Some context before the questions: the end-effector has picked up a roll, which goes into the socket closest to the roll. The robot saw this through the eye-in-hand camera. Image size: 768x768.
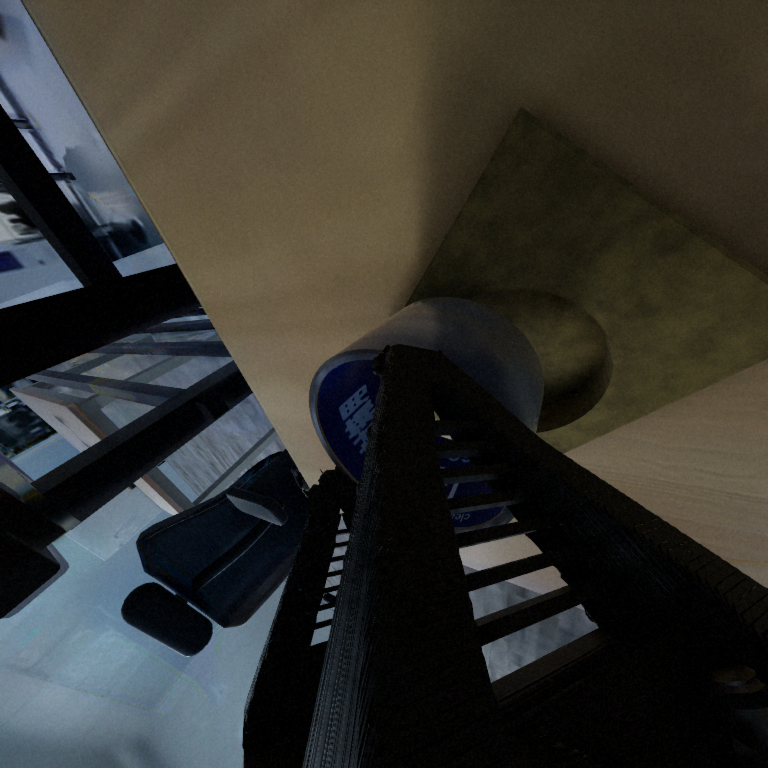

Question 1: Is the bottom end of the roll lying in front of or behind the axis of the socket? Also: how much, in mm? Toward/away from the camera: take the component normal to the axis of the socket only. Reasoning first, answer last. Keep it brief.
Leading end at (447, 381), socket at (506, 371)
Gap along the axis ≈ 18.6 mm
Pushed straight in, it lands at (456, 362)
Its miss has a component of 5.6 px away from the viewer
Scale that way ≈ 1.62 px/mm
Offset = 5.6 / 1.62 = 3.5 mm
So: 3.5 mm behind
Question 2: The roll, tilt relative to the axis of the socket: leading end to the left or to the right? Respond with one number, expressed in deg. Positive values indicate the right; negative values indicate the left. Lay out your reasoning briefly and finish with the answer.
Leading end at (447, 381)
10 mm back along its center line: (440, 392)
If it were straight, that would be at (441, 393)
The difference has a component of 1.9 px to the left
At about 2.15 px/mm, that's 1.9 / 2.15 = 0.9 mm
Its tail end leans asin(0.9 / 10) = 5° that way, so its leading end points to the right
So: +5
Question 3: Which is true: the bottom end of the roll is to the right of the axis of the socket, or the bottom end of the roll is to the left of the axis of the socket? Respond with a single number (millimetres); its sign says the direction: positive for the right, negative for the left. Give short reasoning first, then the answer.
Leading end at (447, 381), socket at (506, 371)
Gap along the axis ≈ 18.6 mm
Pushed straight in, it lands at (456, 362)
Its miss has a component of 49.7 px to the left
Scale that way ≈ 1.99 px/mm
Offset = 49.7 / 1.99 = 25.0 mm
So: -25.0
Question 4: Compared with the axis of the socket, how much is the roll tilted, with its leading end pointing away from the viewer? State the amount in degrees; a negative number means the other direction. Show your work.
If it were straight, the roll would be seen about 38° from end-on
It's seen about 37° from end-on
Its tail end leans 38 - 37 = 1° toward the viewer, so its leading end points away from the viewer
So: +1
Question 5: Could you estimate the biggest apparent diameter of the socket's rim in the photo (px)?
186
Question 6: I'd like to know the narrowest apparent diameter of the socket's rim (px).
145
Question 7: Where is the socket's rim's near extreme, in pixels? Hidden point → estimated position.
(542, 290)
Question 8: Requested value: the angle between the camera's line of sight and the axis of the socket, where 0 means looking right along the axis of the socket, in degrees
33
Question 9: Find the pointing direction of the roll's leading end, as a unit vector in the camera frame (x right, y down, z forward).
[0.51, -0.51, 0.70]
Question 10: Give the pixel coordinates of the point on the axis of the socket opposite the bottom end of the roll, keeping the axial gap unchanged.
(501, 393)
